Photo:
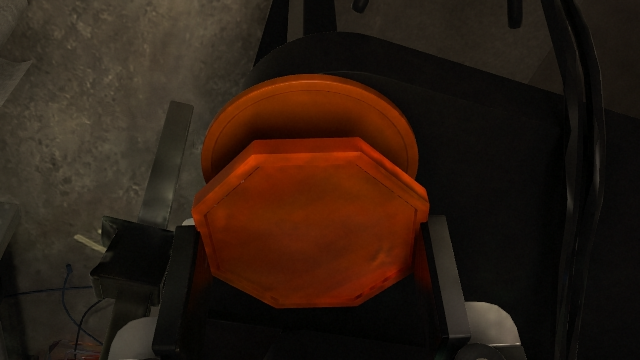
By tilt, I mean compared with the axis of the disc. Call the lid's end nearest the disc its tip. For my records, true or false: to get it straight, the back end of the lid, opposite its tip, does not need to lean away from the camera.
False
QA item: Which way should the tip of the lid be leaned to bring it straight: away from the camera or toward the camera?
The tip should be leaned 3° toward the camera.
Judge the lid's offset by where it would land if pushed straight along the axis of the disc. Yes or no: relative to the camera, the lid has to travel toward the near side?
Yes
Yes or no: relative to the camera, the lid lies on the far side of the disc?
Yes
